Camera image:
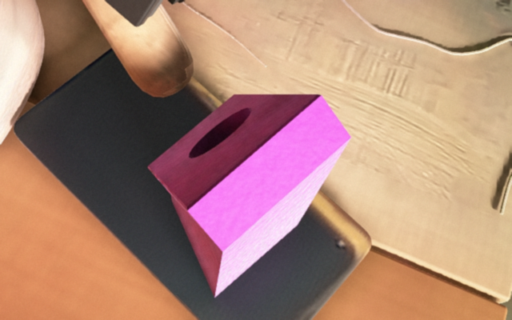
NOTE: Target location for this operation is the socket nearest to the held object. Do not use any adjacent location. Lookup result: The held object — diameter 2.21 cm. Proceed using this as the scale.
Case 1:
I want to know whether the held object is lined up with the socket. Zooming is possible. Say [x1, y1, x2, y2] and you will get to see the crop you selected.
[110, 10, 290, 190]
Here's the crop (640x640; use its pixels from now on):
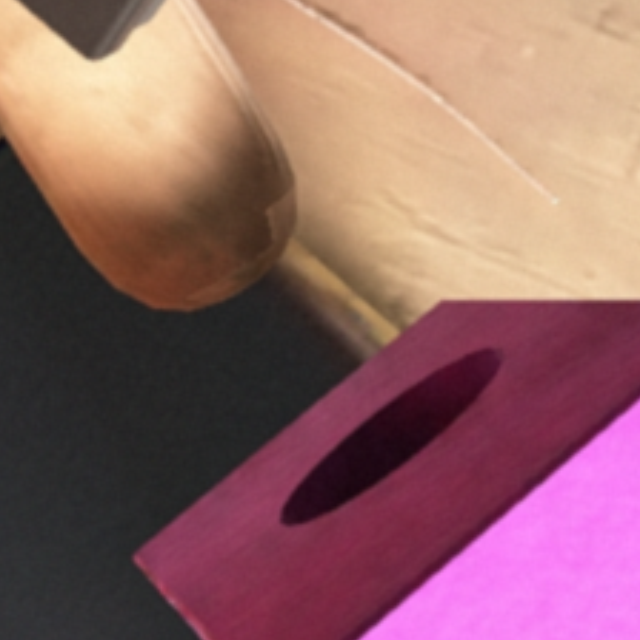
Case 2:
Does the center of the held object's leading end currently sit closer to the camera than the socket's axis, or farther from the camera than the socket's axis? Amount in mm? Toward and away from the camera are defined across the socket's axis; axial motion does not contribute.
Farther, 6.7 mm
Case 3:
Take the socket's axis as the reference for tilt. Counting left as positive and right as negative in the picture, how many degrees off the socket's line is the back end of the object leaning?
-6.4°
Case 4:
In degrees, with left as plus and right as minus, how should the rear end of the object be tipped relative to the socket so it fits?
+6.4°
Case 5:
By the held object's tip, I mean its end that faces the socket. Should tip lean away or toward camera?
toward
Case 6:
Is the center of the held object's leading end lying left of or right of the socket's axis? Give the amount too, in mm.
Left, 2.5 mm
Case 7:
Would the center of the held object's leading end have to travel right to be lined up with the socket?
Yes
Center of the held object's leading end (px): [239, 285]
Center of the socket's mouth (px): [390, 434]
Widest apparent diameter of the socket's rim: 283 px
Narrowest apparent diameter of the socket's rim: 58 px
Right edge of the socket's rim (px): [501, 347]
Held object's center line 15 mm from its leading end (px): [155, 154]
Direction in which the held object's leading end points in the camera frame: [0.49, 0.81, 0.33]
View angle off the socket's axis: 78.1°
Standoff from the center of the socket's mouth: 20.0 mm
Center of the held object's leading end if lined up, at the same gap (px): [263, 275]
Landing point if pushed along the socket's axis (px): [363, 439]
